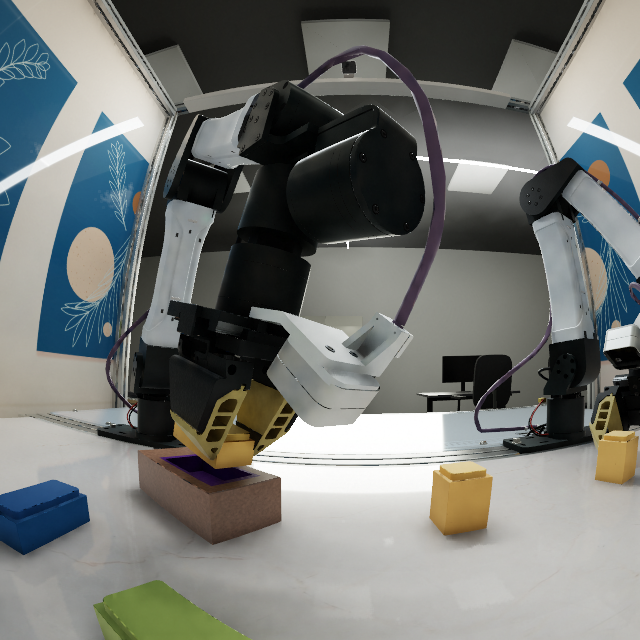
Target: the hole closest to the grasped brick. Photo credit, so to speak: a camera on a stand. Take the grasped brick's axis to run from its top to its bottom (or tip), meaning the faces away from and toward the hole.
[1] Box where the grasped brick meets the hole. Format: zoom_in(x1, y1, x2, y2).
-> zoom_in(130, 350, 320, 540)
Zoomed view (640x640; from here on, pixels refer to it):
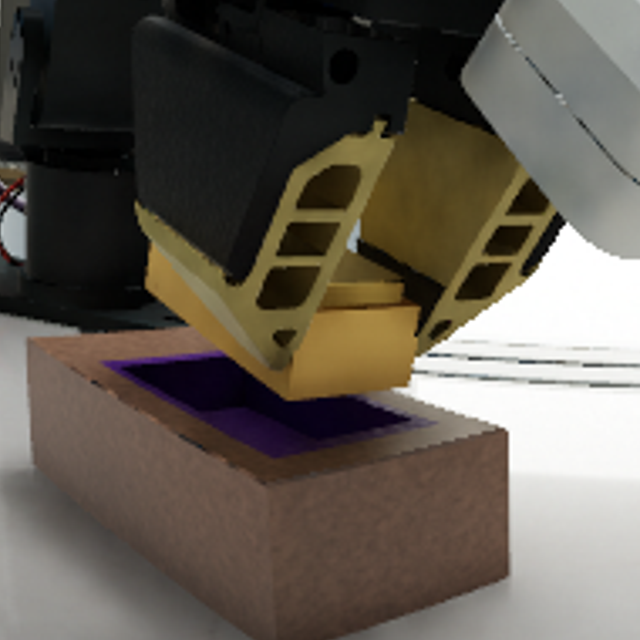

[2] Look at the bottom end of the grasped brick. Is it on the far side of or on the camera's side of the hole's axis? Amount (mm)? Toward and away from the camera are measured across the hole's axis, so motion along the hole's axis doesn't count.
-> Can't tell exactly from this view: somewhere between 2.0 mm to the far side and 14.0 mm to the far side. A closer look or another angle would help.
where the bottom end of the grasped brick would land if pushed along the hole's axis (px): (269, 388)
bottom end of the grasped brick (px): (268, 337)

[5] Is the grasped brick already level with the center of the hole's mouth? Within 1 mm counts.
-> no

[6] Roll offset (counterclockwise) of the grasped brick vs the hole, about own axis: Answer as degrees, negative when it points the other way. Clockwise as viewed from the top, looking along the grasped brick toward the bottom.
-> 0

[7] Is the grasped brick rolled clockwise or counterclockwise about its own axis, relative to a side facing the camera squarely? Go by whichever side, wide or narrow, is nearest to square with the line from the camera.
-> counterclockwise
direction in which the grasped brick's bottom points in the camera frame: [-0.19, 0.98, -0.11]
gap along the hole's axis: 12.2 mm

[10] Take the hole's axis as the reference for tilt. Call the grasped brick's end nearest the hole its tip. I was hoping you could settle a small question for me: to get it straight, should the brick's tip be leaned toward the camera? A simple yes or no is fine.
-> Yes

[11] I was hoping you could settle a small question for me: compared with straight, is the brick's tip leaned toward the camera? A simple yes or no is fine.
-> No
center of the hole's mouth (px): (254, 394)
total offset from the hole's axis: 6.2 mm
